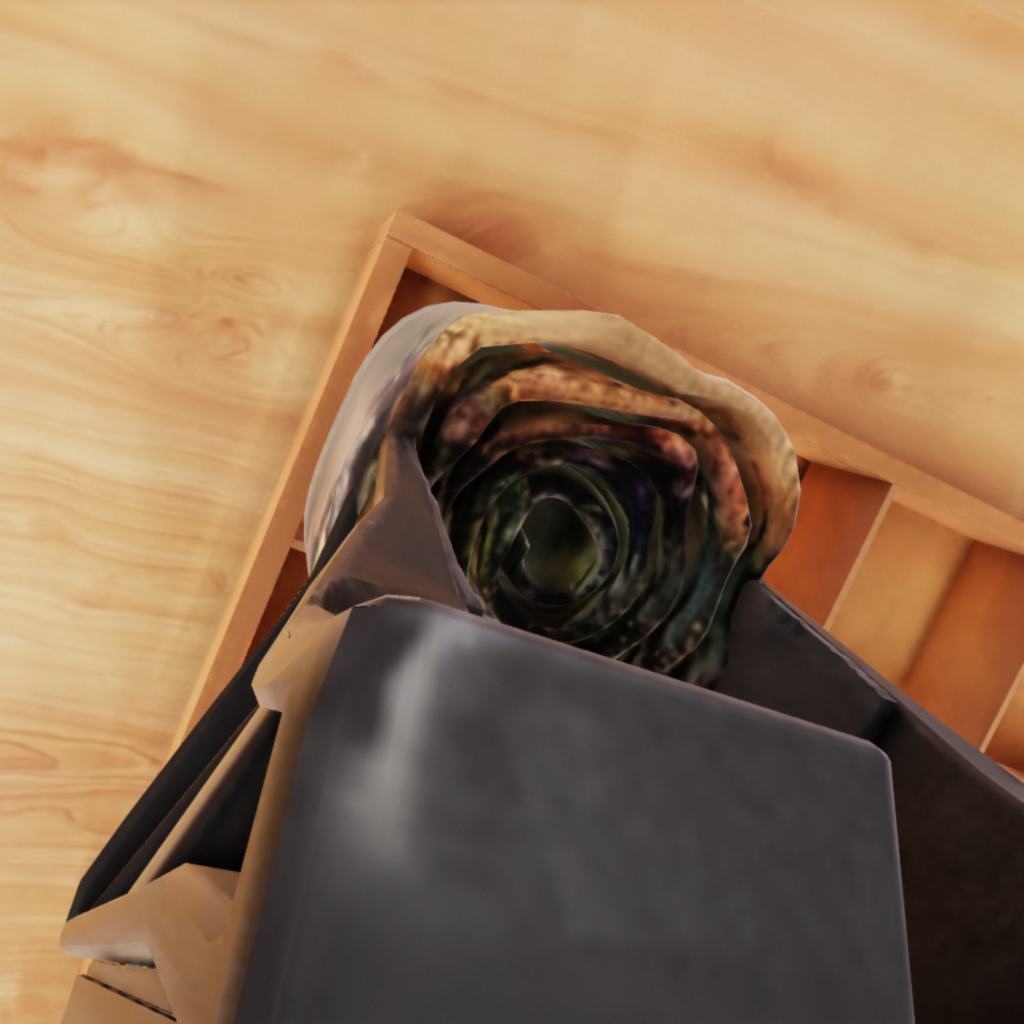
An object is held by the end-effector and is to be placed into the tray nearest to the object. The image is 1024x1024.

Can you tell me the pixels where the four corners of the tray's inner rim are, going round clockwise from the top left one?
(411, 246), (677, 376), (561, 634), (292, 539)
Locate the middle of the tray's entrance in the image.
(492, 454)
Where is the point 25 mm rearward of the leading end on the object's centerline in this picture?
(517, 518)
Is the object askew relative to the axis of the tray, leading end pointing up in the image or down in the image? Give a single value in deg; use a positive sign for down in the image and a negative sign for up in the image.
-4
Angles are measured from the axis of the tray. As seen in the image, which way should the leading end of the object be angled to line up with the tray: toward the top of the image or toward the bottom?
bottom
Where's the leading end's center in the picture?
(489, 489)
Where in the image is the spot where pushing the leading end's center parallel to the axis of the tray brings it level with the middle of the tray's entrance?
(464, 468)
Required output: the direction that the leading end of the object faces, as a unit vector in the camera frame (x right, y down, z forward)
[-0.26, -0.27, 0.93]
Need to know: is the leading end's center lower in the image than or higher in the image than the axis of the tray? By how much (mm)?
3.5 mm lower
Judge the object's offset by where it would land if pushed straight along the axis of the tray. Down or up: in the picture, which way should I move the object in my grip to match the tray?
up
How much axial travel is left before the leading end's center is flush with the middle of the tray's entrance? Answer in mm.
30.0 mm
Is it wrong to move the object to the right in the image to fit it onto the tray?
No
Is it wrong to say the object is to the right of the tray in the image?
Yes
